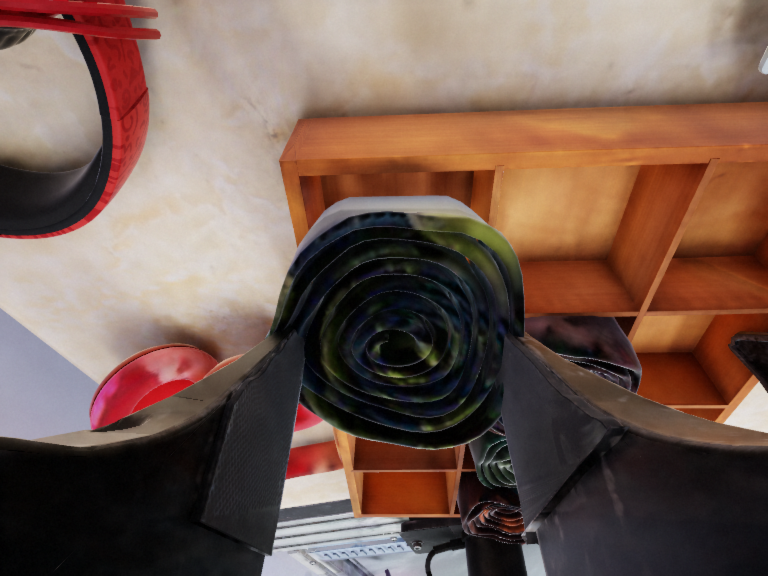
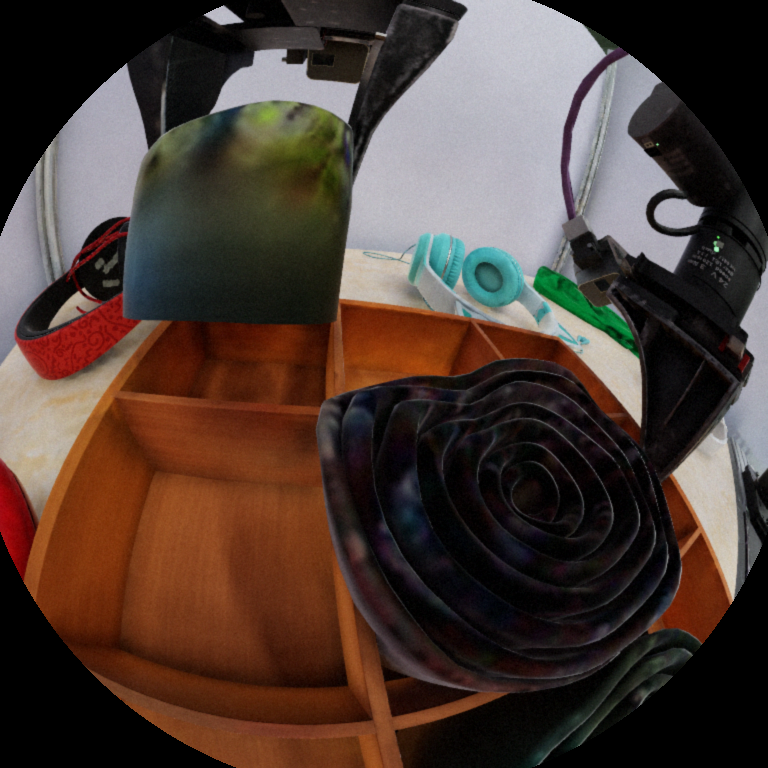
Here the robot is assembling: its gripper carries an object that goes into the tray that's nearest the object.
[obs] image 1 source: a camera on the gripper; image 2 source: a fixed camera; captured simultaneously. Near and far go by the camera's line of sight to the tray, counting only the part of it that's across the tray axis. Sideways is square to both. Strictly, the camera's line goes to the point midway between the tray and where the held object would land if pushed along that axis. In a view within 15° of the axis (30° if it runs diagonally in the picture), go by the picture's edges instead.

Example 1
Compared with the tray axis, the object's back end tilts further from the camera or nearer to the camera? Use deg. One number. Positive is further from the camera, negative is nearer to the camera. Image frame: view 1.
-20.3
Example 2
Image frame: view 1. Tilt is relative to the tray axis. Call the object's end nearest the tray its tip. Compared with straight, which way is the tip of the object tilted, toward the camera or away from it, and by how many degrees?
Away from the camera, 20.3°
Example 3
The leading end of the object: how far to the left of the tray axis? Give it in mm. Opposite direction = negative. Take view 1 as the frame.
0
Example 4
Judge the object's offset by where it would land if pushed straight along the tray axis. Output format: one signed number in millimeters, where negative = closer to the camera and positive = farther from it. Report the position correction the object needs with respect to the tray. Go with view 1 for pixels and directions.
-6
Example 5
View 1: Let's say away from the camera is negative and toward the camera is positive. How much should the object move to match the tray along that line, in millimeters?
+6 mm
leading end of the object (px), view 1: [397, 282]
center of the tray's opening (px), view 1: [398, 253]
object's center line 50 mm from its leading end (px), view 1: [396, 330]
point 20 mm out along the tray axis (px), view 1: [398, 280]
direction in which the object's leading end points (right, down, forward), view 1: [0.04, -0.34, 0.94]
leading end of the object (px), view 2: [235, 310]
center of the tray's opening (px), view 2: [242, 334]
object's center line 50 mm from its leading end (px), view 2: [250, 184]
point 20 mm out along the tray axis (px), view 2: [239, 290]
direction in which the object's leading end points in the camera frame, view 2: [-0.13, 0.94, 0.31]
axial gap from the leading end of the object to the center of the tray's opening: 14 mm
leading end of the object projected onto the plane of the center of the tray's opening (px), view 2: [237, 341]
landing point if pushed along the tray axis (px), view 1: [397, 263]
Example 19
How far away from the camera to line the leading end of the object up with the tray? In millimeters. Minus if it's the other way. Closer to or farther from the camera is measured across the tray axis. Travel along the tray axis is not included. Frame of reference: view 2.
+6
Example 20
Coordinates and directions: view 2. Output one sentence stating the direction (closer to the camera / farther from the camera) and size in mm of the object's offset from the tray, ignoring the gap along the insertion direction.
The object is 6 mm closer to the camera.
